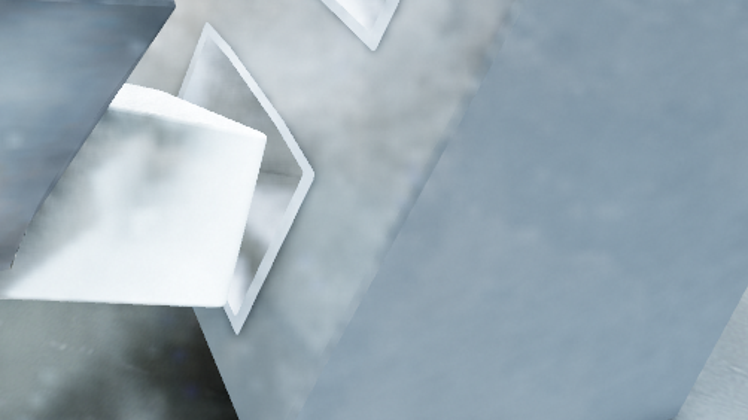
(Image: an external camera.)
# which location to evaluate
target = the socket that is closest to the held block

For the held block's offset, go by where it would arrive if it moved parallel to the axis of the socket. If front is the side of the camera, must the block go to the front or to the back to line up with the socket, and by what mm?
To the back, 1.8 mm.
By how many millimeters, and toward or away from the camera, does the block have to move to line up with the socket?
1.8 mm away from the camera.
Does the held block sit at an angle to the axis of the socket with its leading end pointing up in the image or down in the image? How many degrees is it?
down, 1 deg
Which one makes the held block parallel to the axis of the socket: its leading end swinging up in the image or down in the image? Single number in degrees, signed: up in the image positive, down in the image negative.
1
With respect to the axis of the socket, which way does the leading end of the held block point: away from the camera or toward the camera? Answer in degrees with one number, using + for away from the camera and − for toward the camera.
1
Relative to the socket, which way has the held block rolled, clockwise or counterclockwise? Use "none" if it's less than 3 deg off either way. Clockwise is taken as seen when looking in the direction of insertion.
counterclockwise
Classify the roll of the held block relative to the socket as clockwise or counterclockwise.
counterclockwise
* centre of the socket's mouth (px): [221, 161]
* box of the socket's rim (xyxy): [160, 30, 306, 317]
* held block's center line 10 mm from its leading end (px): [120, 175]
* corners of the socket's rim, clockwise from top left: [209, 30], [306, 168], [235, 317], [160, 156]
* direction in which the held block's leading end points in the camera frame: [0.79, 0.15, 0.60]
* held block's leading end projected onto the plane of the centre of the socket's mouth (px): [223, 189]
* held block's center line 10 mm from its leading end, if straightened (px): [120, 177]
